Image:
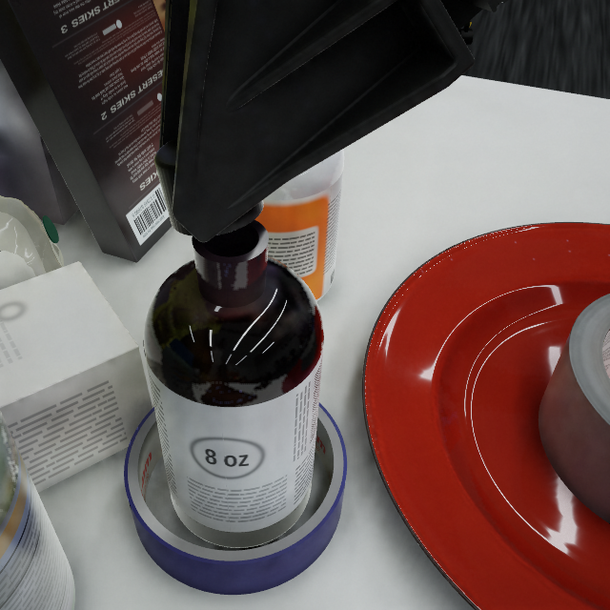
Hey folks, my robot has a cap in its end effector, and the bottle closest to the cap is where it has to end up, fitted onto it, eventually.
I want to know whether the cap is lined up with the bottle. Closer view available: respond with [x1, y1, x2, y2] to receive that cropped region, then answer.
[120, 150, 290, 320]
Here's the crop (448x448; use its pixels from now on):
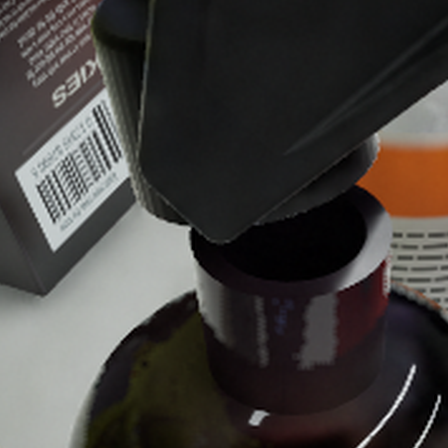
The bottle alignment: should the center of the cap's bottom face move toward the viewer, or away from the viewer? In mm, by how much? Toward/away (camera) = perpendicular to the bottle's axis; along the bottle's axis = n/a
3 mm toward
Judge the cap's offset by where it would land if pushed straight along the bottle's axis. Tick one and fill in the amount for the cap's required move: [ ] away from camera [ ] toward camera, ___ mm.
Toward camera, 3 mm
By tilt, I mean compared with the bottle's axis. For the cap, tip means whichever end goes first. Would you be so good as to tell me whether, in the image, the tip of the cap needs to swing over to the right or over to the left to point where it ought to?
It needs to swing 10° over to the left.
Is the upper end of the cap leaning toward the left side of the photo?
Yes
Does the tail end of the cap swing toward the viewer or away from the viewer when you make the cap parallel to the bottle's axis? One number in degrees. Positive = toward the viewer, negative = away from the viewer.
11
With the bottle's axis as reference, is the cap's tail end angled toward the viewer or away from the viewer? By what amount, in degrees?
11° away
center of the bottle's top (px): x=291, y=231
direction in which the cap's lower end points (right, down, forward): [0.15, 0.81, 0.57]
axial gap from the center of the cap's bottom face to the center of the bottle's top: 7 mm
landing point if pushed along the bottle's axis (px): x=260, y=215
